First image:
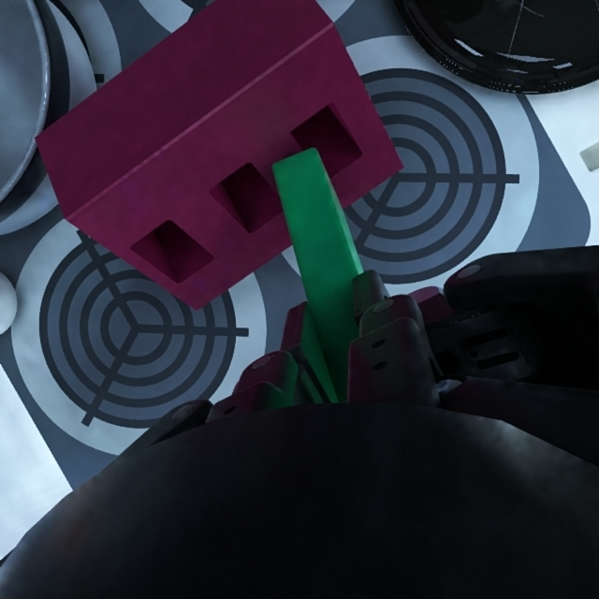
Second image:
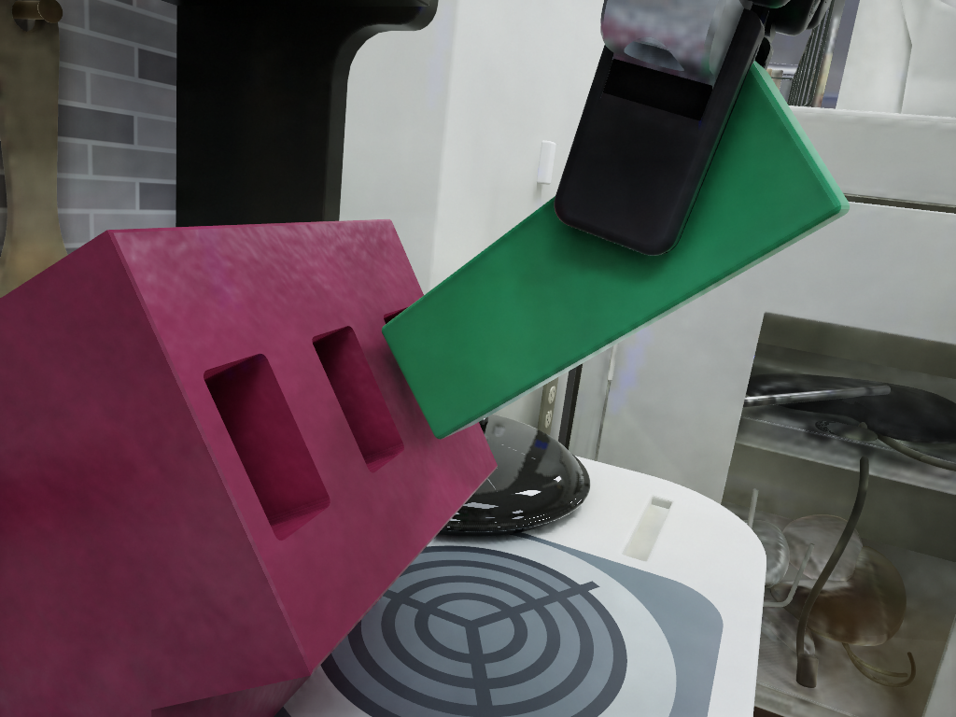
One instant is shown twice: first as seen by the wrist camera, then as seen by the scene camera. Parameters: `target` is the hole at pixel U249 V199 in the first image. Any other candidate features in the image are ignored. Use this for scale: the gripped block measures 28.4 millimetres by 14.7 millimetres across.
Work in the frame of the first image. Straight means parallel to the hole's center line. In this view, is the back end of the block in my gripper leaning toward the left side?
Yes

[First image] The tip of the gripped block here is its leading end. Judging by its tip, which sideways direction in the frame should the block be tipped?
Left

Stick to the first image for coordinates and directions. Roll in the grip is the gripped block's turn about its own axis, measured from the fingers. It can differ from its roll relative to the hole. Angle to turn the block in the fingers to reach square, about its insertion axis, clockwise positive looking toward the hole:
-6°

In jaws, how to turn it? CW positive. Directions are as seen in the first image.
-6°

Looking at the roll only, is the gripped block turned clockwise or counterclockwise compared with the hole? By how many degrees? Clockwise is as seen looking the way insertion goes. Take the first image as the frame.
7 degrees clockwise

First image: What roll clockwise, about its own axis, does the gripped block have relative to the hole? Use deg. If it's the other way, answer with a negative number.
7

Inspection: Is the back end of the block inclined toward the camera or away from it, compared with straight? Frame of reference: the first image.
The back end is inclined 9° toward the camera.

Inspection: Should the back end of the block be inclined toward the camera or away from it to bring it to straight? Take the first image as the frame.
The back end should be inclined 9° away from the camera.
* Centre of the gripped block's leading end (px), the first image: (307, 184)
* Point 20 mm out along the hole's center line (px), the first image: (275, 243)
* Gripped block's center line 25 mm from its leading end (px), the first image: (324, 241)
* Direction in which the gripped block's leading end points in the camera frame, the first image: [-0.20, -0.76, 0.61]
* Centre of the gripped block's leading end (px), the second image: (425, 378)
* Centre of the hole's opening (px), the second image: (360, 396)
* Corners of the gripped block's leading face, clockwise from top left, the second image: (376, 328), (417, 320), (472, 426), (434, 442)
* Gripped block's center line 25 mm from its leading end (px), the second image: (504, 327)
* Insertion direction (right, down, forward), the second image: [-0.86, 0.34, 0.39]
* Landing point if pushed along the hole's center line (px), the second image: (403, 387)
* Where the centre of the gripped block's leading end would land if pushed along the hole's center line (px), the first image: (298, 171)
